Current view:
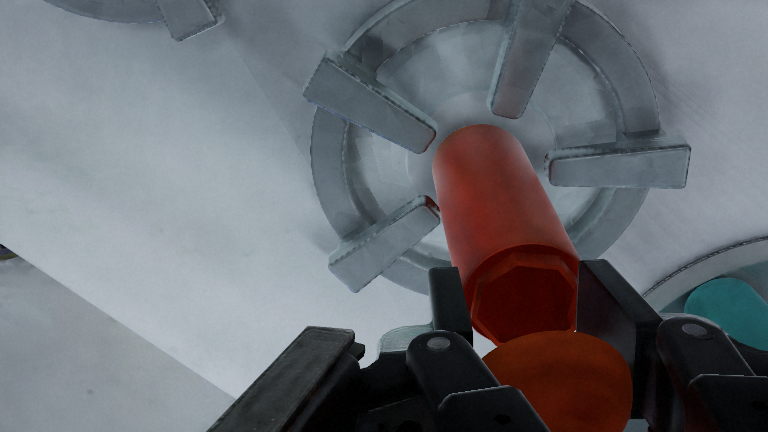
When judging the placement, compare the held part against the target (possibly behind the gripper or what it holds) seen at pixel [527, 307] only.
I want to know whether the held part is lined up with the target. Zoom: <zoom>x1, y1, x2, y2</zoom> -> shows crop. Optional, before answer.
<zoom>360, 132, 660, 432</zoom>
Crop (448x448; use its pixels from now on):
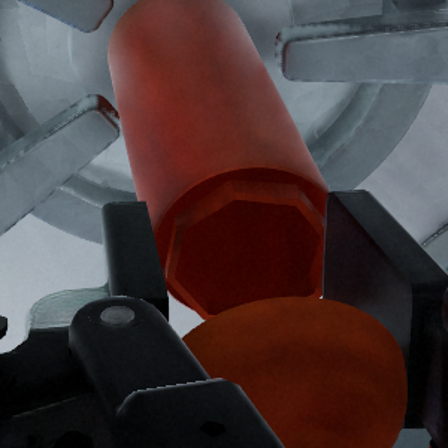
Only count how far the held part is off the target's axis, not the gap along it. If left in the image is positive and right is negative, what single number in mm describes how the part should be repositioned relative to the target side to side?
-0.6 mm
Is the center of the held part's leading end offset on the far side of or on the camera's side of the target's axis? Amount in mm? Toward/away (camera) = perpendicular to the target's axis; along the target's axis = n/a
camera's side, 4.4 mm
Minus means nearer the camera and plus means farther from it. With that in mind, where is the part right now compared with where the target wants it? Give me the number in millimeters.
-4.4 mm
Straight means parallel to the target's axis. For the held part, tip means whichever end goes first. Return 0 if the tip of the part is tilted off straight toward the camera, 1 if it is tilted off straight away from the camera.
0
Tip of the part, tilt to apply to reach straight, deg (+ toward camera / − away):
-4°
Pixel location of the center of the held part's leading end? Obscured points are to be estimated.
(276, 388)
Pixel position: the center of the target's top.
(250, 262)
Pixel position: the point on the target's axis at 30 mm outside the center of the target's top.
(280, 386)
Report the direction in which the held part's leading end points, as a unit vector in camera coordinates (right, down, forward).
[0.00, -0.53, 0.85]
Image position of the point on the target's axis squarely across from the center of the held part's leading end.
(286, 409)
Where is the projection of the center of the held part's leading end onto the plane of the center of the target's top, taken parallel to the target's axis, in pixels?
(242, 242)
